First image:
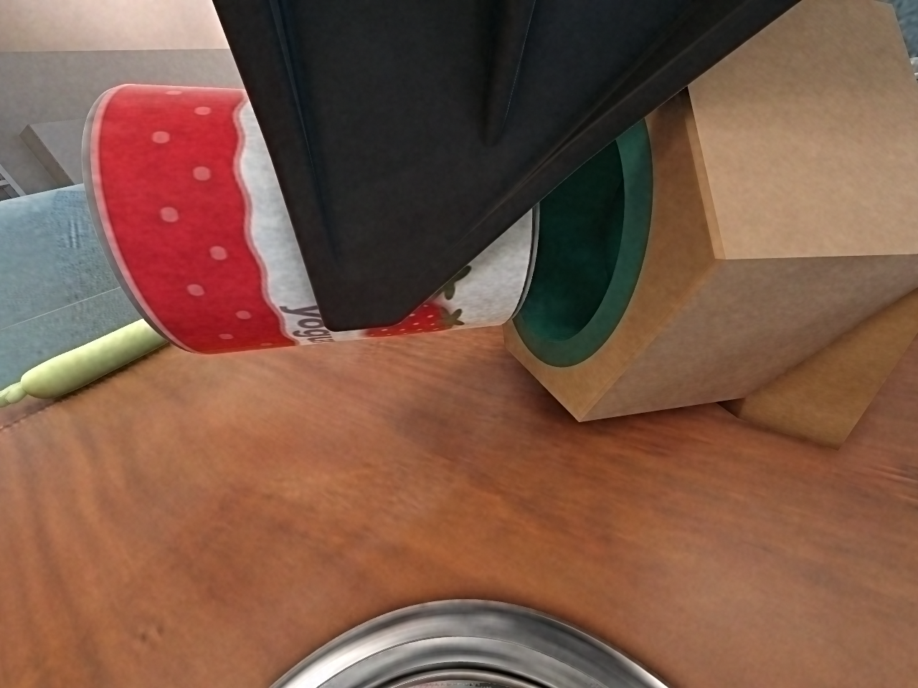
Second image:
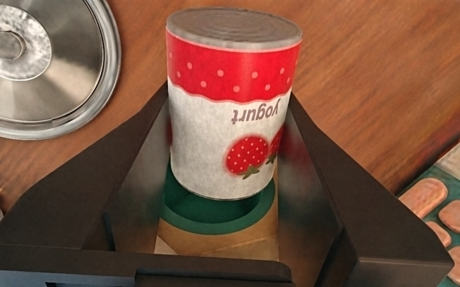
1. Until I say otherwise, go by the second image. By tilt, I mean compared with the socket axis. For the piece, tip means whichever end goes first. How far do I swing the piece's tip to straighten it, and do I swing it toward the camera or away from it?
2°, away from the camera
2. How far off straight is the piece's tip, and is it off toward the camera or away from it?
2°, toward the camera
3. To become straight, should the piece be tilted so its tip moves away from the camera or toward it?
It should be tilted so its tip moves away from the camera.
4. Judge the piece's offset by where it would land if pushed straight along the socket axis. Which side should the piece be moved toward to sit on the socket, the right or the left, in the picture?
left
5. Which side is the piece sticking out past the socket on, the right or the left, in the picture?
right
